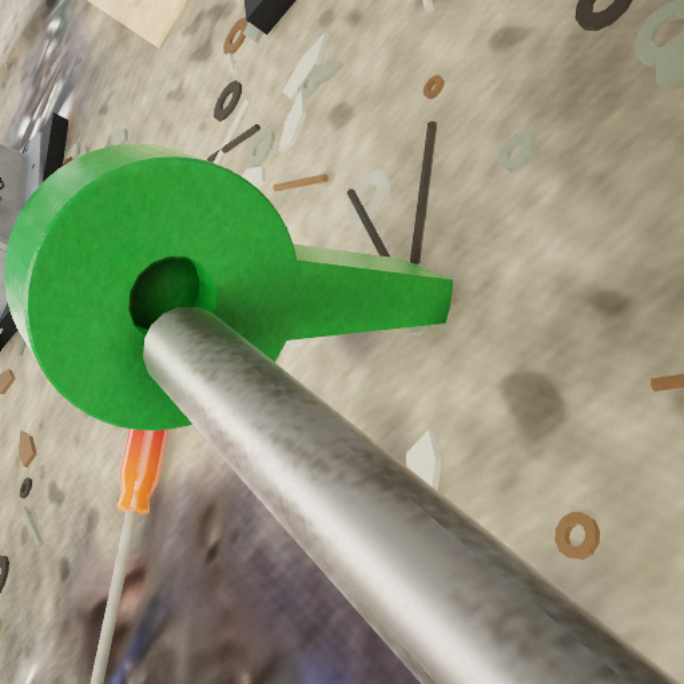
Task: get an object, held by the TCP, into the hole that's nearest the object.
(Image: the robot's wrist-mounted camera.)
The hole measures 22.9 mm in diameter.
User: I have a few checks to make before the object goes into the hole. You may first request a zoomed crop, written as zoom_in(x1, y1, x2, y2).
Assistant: zoom_in(30, 190, 360, 520)
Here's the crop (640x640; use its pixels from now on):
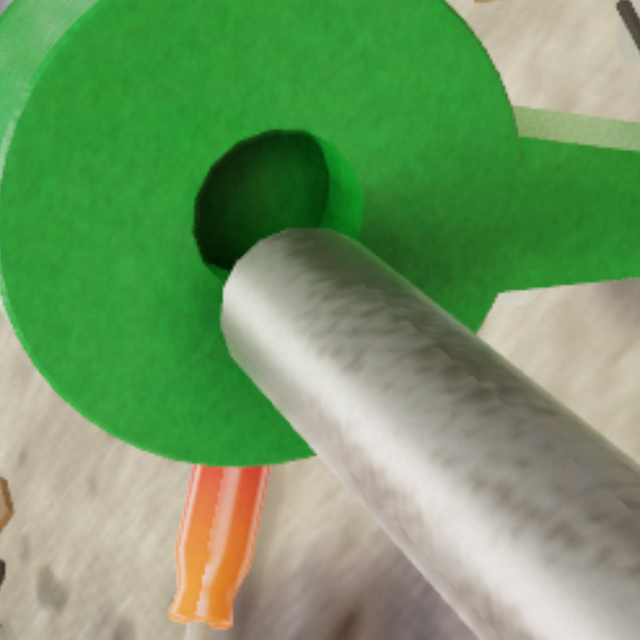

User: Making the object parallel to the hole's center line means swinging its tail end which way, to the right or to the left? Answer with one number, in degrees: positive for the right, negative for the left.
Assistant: -0.4

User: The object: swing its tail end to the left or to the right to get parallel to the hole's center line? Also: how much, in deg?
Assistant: Left, 0.4 deg

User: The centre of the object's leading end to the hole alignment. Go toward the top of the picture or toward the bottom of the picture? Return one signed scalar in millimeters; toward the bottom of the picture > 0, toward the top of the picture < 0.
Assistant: -9.9

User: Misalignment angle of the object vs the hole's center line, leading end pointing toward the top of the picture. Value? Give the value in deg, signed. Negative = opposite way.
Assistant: 1.1

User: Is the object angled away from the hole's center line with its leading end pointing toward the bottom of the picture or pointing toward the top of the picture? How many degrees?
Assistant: Up, 1.1 deg
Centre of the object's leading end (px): [296, 301]
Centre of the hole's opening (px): [280, 215]
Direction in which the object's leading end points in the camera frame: [-0.50, -0.32, 0.80]

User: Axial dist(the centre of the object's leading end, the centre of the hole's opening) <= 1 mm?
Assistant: No
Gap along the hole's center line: 5.8 mm
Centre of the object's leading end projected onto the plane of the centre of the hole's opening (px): [281, 287]
